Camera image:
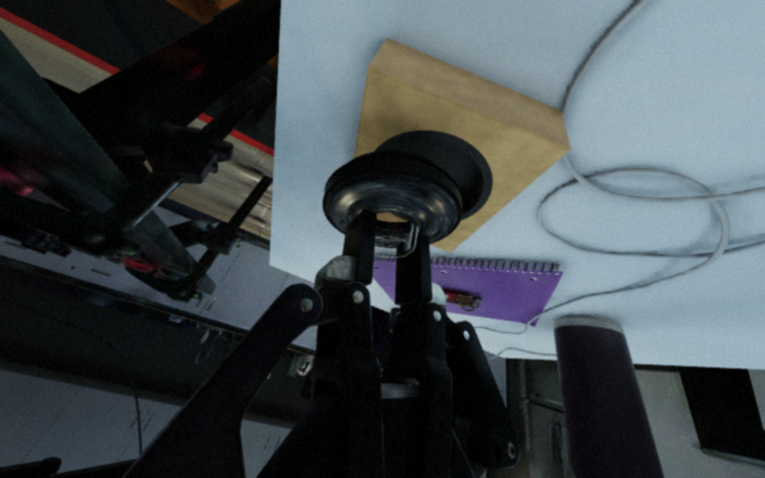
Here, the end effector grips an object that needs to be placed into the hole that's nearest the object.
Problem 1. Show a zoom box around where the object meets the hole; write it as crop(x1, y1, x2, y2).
crop(200, 0, 560, 360)
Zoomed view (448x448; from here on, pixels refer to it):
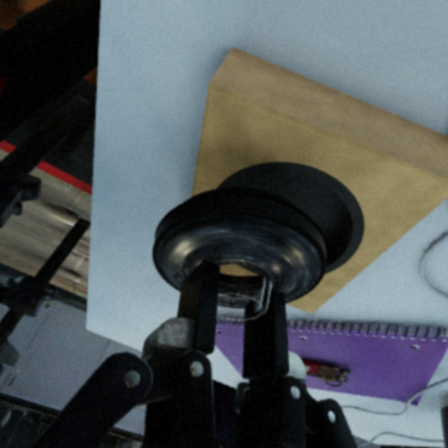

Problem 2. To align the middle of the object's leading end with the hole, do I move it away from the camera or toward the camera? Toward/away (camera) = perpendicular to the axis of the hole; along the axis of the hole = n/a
away

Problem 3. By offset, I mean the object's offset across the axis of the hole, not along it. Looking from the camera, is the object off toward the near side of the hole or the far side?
Near side

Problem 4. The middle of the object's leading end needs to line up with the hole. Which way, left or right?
right

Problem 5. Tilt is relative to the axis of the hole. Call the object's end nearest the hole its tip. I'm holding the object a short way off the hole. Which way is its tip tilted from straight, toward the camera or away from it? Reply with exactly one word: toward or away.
toward

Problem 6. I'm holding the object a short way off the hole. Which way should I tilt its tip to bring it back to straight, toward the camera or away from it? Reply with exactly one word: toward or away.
away

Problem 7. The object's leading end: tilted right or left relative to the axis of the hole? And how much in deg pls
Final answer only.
10 degrees left

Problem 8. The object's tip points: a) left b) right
a
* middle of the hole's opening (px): (279, 233)
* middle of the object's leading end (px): (239, 245)
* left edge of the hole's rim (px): (215, 217)
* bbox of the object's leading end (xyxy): [167, 187, 315, 282]
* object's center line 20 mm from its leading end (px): (236, 281)
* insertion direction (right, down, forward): [0.25, -0.82, 0.51]
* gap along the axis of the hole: 33 mm
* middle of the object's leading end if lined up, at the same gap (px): (270, 276)
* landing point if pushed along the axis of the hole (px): (253, 201)
